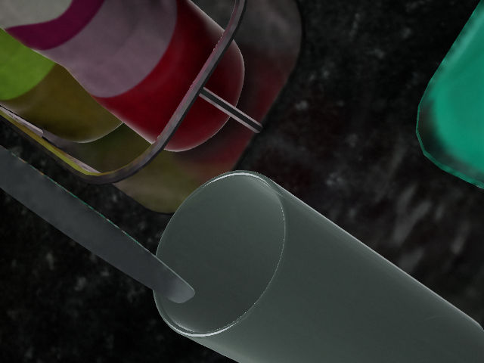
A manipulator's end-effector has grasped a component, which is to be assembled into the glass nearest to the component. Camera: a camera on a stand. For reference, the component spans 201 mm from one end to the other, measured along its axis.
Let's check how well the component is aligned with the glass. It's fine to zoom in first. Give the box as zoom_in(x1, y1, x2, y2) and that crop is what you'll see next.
zoom_in(10, 73, 300, 363)
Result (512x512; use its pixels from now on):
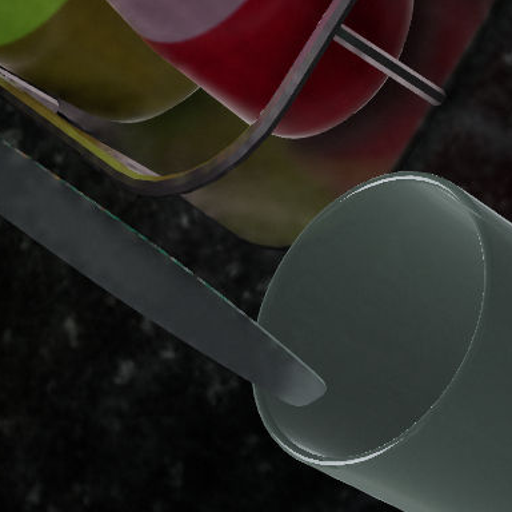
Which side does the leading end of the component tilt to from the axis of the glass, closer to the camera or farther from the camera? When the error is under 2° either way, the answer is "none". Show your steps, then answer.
If it were straight, the component would be seen about 47° from end-on
It's seen about 50° from end-on
Its rear end leans 50 - 47 = 3° farther from the camera, so its leading end points closer to the camera
So: closer
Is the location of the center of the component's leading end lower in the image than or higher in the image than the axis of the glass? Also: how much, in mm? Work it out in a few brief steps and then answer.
Leading end at (315, 398), glass at (367, 316)
Gap along the axis ≈ 2.9 mm
Pushed straight in, it lands at (324, 402)
Its miss has a component of 96.7 px down in the image
Scale that way ≈ 4.74 px/mm
Offset = 96.7 / 4.74 = 20.4 mm
So: 20.4 mm lower
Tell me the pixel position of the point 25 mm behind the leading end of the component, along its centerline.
(238, 346)
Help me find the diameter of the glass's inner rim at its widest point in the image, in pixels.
295
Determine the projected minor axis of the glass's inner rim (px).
199
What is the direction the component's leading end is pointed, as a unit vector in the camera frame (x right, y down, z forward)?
[0.62, 0.46, 0.63]
